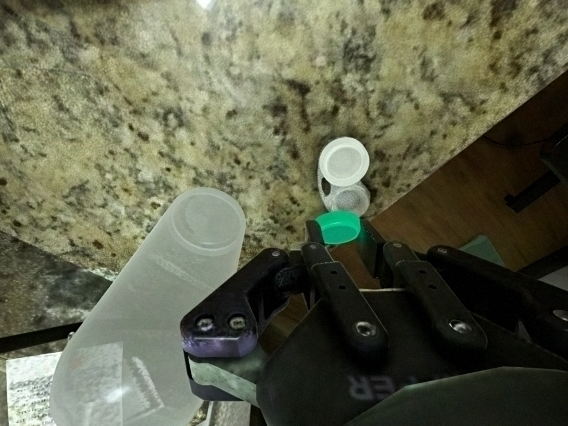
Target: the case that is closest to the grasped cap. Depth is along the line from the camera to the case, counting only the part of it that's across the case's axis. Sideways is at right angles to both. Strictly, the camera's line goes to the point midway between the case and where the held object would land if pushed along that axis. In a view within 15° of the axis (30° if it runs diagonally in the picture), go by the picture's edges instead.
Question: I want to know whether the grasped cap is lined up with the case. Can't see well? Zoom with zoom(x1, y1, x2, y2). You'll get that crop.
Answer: zoom(260, 160, 390, 290)
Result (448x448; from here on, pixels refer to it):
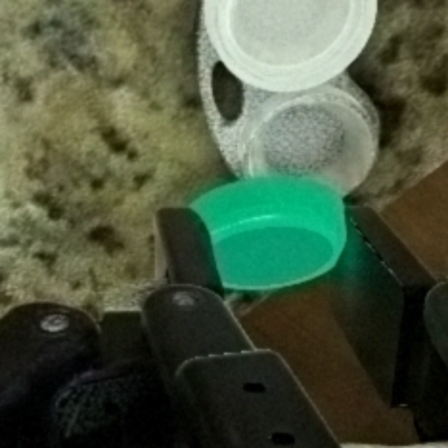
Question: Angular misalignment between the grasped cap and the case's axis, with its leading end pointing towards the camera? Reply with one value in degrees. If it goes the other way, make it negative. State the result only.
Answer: 24
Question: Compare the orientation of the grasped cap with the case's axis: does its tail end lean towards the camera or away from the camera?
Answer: Away
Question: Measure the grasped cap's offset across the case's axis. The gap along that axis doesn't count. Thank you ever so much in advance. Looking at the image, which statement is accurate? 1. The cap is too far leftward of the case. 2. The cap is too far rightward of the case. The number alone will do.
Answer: 1
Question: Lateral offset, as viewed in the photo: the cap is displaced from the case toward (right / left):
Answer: Left
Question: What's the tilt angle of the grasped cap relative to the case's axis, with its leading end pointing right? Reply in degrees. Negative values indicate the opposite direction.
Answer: 11
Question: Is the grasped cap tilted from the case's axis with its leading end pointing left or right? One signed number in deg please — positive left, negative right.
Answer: -11
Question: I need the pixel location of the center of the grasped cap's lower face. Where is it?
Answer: (261, 218)
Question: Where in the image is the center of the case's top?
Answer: (310, 155)
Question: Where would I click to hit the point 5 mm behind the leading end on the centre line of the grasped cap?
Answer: (264, 241)
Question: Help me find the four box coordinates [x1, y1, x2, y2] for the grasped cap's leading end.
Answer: [179, 175, 343, 255]
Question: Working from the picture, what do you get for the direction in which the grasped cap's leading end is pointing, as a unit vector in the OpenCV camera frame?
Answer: [-0.02, -0.85, 0.53]
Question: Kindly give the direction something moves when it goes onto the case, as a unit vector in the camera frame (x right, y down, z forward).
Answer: [-0.02, -0.53, 0.85]
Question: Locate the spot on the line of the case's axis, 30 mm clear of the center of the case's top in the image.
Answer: (351, 241)
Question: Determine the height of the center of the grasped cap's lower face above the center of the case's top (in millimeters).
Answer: 16.4
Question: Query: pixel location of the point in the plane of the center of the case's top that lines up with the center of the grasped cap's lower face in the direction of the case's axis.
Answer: (245, 174)
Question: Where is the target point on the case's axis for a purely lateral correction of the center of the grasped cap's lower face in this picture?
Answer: (331, 199)
